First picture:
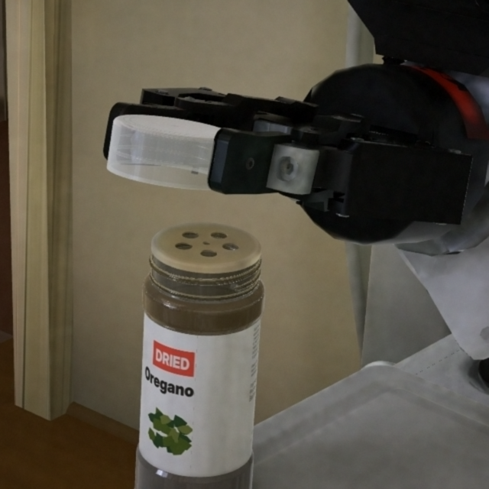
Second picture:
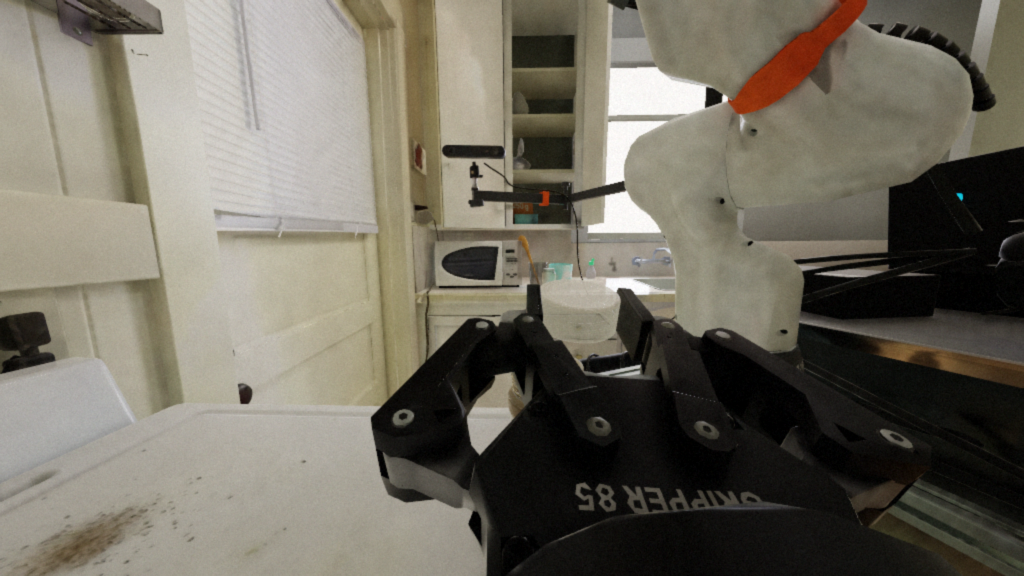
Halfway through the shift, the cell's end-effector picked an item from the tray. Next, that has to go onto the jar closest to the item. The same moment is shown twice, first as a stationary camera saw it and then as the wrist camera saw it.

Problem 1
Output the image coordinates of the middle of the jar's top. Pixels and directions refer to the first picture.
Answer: (206, 242)
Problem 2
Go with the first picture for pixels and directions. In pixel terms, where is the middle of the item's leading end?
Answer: (167, 176)
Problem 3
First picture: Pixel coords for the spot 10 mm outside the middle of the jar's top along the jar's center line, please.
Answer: (207, 217)
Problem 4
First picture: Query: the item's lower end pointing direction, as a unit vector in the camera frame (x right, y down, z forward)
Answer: [-0.15, 0.97, 0.20]
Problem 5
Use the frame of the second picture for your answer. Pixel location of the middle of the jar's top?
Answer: (547, 363)
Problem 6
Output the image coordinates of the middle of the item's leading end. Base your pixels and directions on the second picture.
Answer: (574, 322)
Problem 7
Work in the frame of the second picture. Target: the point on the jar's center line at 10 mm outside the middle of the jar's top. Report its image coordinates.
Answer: (547, 346)
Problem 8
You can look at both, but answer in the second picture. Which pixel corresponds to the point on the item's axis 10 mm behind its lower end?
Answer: (576, 306)
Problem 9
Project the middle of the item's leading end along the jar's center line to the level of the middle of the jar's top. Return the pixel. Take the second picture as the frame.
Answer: (574, 360)
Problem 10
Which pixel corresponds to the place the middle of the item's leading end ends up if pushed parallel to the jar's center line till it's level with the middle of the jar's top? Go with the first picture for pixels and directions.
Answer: (165, 233)
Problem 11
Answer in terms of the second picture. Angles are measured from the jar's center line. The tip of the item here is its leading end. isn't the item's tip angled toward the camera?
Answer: no
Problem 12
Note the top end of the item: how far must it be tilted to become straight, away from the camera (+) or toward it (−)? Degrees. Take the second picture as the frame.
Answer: 13°
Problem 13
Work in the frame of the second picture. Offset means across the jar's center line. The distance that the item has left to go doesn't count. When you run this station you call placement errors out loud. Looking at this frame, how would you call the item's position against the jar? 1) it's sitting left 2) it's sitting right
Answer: 2
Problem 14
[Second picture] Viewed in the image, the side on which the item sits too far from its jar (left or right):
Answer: Right
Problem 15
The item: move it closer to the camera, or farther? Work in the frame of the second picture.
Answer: Closer
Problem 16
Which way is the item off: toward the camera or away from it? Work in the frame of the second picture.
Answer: Away from the camera, 6.2 mm.
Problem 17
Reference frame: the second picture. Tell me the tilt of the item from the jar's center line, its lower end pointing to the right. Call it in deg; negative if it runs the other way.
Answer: -5
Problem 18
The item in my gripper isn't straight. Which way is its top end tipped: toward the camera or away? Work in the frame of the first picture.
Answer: Away from the camera.
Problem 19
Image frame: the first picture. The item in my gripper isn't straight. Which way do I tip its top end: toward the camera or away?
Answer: Toward the camera.
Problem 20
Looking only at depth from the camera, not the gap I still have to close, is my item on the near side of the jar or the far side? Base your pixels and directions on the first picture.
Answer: It's on the far side.
